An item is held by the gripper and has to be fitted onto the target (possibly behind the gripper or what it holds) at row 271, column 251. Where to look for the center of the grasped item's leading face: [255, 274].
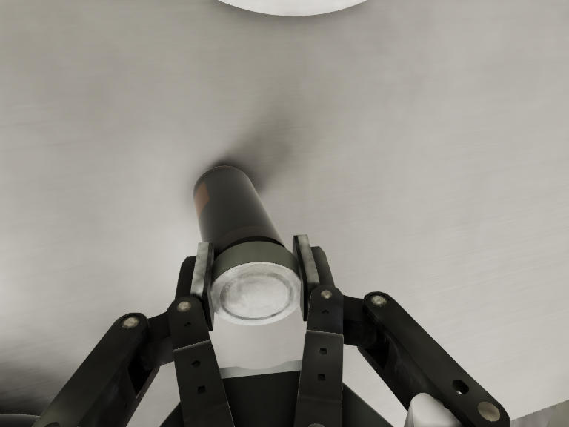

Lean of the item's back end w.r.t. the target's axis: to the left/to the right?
Left

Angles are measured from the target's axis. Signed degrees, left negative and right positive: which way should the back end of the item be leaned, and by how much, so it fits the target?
+11.7°

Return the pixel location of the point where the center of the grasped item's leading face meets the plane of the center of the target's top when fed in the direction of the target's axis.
[250, 261]

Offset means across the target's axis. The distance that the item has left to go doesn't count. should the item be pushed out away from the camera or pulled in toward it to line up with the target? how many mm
pushed out away from the camera, 6 mm

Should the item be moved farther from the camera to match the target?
Yes

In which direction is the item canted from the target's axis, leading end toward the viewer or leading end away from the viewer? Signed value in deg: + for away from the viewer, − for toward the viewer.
-7.0
